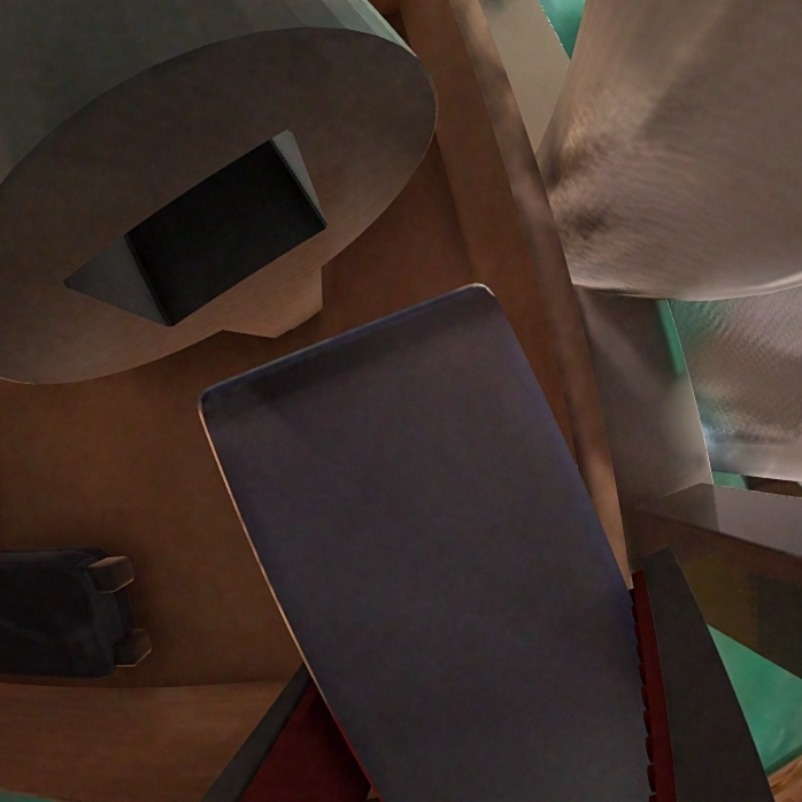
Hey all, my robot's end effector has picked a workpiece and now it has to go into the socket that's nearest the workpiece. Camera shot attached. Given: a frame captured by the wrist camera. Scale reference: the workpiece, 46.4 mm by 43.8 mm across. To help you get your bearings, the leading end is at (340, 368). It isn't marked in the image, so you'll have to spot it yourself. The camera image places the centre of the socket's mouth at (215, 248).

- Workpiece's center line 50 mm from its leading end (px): (458, 633)
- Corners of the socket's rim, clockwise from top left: (58, 284), (290, 127), (328, 227), (170, 328)
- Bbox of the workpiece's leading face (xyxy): [190, 274, 486, 431]
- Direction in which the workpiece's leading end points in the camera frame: [-0.40, -0.90, 0.19]
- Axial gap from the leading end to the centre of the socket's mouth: 33.5 mm
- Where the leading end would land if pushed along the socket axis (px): (249, 215)

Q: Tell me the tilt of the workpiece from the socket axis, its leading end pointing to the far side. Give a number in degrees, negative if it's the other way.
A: +4

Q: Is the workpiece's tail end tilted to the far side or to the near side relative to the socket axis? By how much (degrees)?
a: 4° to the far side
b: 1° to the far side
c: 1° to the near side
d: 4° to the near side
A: d

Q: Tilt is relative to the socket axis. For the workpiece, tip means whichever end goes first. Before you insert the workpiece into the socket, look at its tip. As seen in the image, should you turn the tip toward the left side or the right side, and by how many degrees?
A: The left side, 8 degrees

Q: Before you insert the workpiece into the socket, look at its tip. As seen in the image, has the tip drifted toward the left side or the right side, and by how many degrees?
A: The right side, 8 degrees

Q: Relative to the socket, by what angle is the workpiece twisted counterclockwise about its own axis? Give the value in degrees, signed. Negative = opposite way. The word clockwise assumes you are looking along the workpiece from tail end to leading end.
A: -10

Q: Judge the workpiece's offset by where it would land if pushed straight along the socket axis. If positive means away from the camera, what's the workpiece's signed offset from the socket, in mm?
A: -4.7 mm

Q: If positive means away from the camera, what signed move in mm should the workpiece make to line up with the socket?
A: +4.7 mm

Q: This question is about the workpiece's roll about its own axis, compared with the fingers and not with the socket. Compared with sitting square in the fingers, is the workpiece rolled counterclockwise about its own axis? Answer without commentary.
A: No
